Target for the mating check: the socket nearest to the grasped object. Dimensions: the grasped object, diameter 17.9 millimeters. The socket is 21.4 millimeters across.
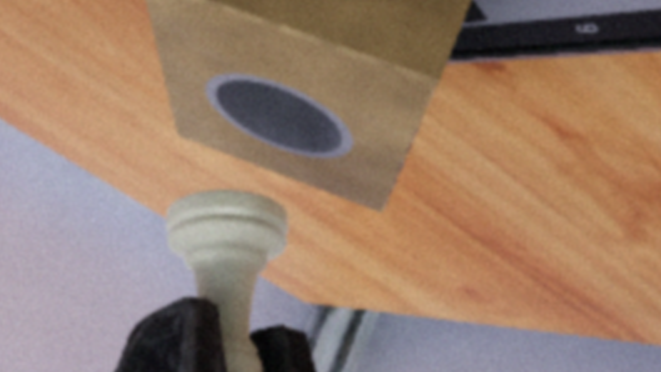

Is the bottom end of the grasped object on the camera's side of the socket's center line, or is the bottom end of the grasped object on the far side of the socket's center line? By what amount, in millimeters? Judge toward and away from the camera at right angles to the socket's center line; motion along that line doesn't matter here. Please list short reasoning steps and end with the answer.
Leading end at [227, 213], socket at [278, 118]
Gap along the axis ≈ 19.2 mm
Pushed straight in, it lands at [276, 102]
Its miss has a component of 14.1 px towards the camera
Scale that way ≈ 2.52 px/mm
Offset = 14.1 / 2.52 = 5.6 mm
Final answer: Camera's side, 5.6 mm
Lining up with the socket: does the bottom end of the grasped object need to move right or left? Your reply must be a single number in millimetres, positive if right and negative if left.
1.2
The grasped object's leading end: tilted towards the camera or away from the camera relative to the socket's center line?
Away
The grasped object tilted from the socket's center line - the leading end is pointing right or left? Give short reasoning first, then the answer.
Leading end at [227, 213]
10 mm back along its center line: [225, 277]
If it were straight, that would be at [200, 274]
The difference has a component of 24.0 px right
At about 6.93 px/mm, that's 24.0 / 6.93 = 3.5 mm
Its tail end leans asin(3.5 / 10) = 20° that way, so its leading end points left
Final answer: Left
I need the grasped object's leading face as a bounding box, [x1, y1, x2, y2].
[167, 188, 288, 235]
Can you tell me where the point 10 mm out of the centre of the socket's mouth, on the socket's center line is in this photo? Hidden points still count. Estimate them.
[253, 173]
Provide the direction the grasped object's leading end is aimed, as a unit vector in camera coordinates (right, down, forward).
[0.04, -0.94, 0.34]
